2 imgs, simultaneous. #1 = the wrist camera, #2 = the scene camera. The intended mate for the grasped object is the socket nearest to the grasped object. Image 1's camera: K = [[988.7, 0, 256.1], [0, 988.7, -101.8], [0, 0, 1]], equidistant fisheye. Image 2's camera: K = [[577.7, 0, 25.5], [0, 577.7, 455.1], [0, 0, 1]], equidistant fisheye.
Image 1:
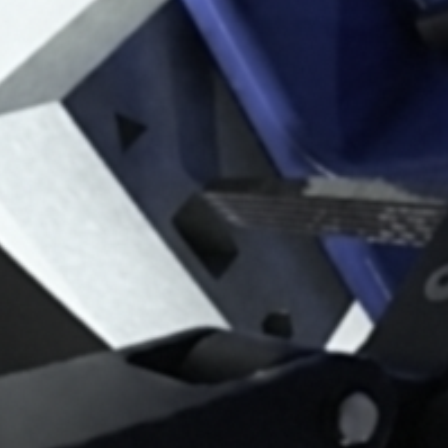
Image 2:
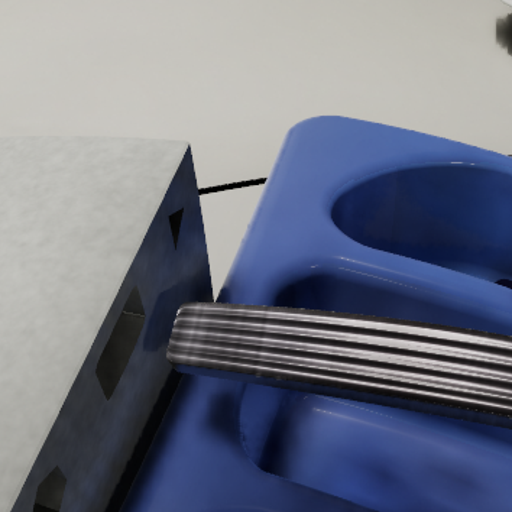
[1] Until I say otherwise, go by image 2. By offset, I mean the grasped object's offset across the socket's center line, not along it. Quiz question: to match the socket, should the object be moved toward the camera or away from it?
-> Toward it

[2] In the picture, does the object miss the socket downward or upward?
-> It misses upward in the picture.

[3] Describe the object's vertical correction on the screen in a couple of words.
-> Move it down

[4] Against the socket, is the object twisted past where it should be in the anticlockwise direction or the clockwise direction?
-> anticlockwise

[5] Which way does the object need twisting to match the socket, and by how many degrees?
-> Clockwise, 10°

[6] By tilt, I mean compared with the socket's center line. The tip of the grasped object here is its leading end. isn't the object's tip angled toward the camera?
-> no

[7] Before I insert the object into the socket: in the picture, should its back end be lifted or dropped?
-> Dropped

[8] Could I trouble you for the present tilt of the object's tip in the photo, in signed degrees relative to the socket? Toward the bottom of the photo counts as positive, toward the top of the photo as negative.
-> +6°
